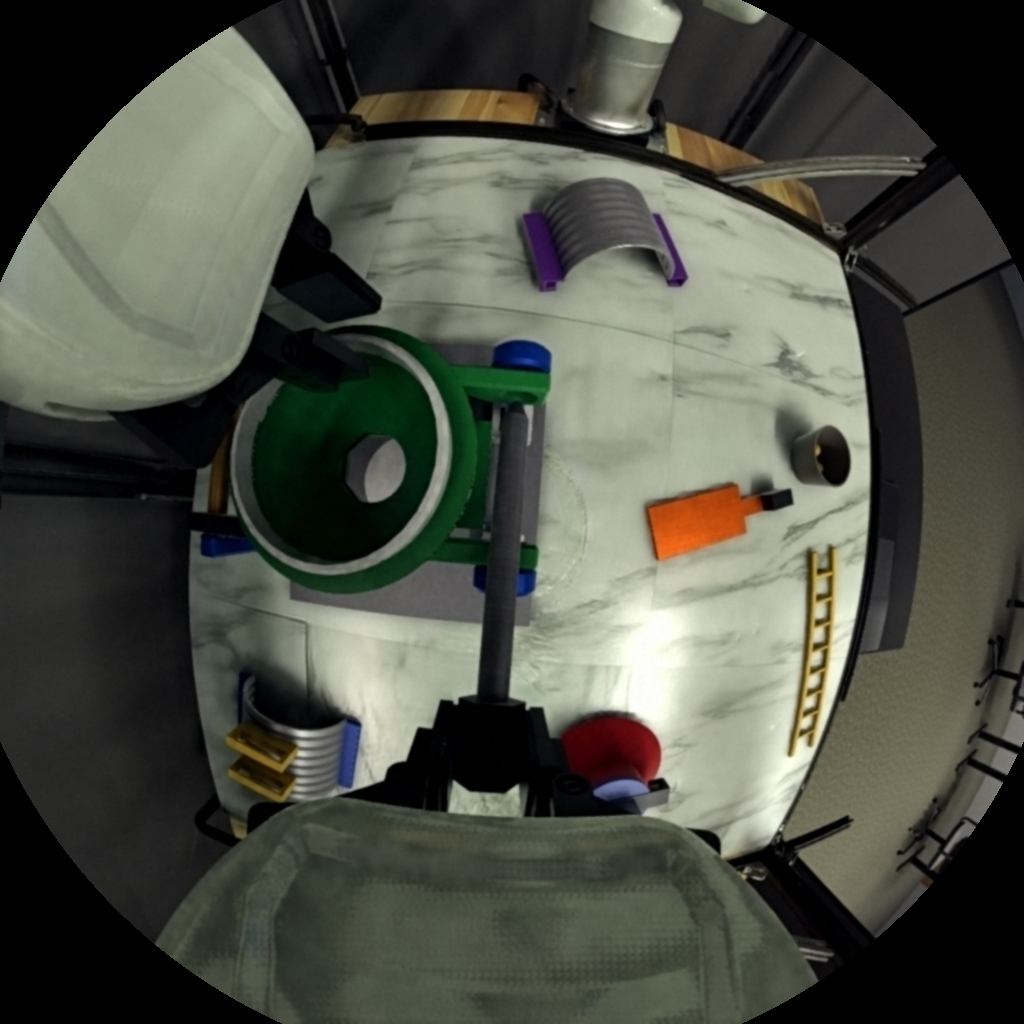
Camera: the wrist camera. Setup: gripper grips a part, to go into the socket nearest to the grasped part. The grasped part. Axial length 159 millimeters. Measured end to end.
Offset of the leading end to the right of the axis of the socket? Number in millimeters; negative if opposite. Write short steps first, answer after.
Leading end at [516, 402], socket at [518, 397]
Gap along the axis ≈ 3.5 mm
Pushed straight in, it lands at [517, 395]
Its miss has a component of 1.6 px to the left
Scale that way ≈ 2.19 px/mm
Offset = 1.6 / 2.19 = 0.7 mm
Final answer: -0.7

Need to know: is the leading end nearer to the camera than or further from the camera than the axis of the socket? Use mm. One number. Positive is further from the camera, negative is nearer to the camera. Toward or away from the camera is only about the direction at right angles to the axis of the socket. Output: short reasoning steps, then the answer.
Leading end at [516, 402], socket at [518, 397]
Gap along the axis ≈ 3.5 mm
Pushed straight in, it lands at [517, 395]
Its miss has a component of 1.3 px nearer to the camera
Scale that way ≈ 0.67 px/mm
Offset = 1.3 / 0.67 = 1.9 mm
Final answer: -1.9

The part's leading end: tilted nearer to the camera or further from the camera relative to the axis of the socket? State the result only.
Further

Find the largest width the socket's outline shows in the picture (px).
35 px

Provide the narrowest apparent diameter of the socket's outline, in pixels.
11 px

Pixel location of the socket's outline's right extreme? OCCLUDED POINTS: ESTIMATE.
[536, 398]

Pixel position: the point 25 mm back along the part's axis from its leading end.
[512, 451]

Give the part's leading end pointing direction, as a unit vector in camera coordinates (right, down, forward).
[0.08, -0.95, 0.31]

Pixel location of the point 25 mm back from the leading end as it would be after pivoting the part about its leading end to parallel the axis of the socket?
[512, 456]

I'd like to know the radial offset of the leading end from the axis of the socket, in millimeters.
2.0 mm
